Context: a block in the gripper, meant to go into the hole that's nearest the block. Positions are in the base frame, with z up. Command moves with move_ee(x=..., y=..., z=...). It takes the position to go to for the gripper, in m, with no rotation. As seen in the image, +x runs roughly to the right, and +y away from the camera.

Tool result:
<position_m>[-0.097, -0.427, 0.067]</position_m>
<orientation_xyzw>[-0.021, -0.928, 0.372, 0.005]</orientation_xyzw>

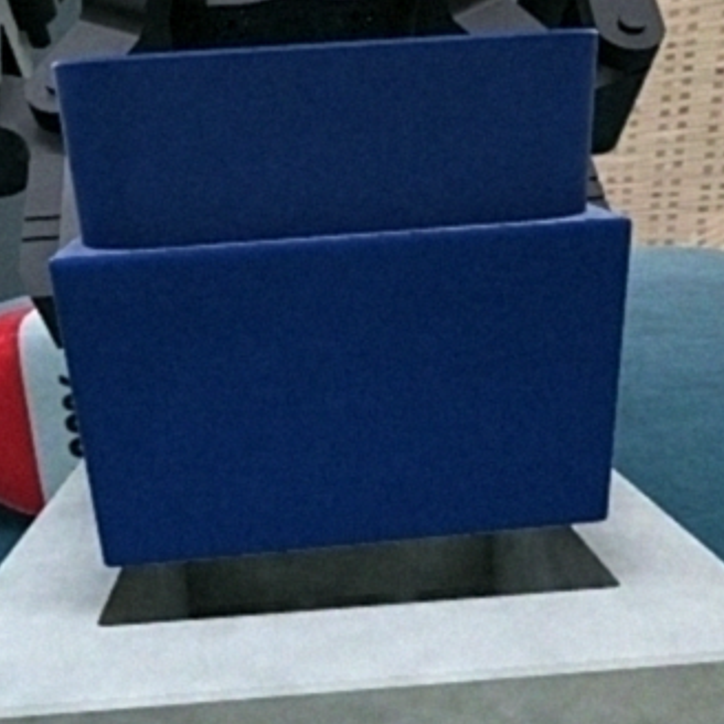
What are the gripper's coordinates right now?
[-0.097, -0.427, 0.067]
